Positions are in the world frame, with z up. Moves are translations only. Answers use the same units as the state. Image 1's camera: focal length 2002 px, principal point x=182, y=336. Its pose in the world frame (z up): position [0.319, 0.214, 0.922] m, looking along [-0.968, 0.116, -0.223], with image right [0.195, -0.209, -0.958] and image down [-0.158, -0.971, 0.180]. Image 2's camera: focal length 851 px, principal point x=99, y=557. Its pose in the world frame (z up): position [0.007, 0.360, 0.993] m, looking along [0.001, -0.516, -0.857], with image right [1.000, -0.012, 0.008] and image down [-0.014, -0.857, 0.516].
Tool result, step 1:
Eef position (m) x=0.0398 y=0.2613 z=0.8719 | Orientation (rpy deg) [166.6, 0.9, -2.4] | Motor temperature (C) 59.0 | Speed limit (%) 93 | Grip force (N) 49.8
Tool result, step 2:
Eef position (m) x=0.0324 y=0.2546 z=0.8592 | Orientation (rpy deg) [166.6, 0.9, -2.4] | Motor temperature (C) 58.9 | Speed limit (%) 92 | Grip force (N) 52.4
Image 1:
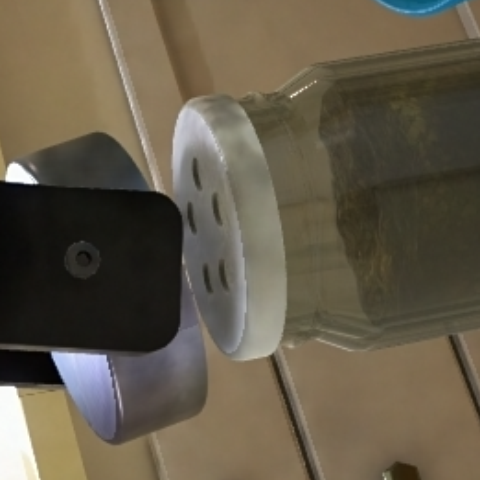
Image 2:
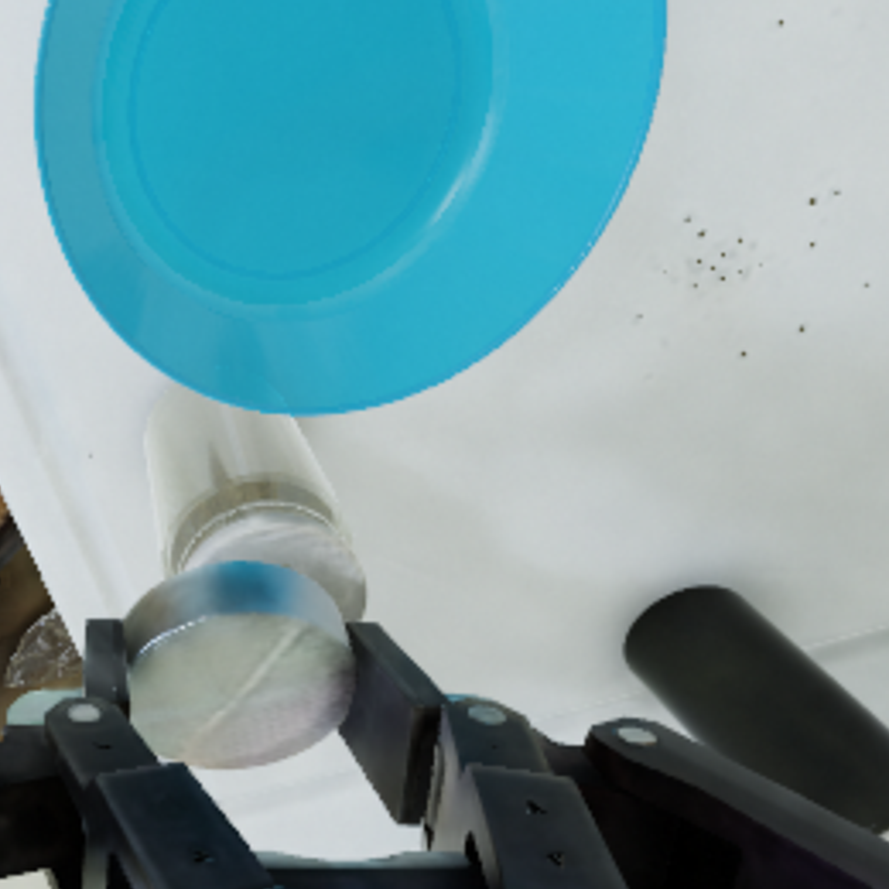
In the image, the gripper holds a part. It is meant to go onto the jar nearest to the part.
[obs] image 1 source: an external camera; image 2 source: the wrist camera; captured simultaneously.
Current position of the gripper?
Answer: x=0.0324 y=0.2546 z=0.8592

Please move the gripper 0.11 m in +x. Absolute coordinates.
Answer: x=0.1424 y=0.2546 z=0.8592

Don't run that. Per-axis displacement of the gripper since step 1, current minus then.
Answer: x=-0.0074 y=-0.0067 z=-0.0127

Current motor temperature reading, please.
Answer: 58.9 C

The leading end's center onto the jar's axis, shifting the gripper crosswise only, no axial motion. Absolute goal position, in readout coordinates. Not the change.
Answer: x=0.0425 y=0.2576 z=0.8592
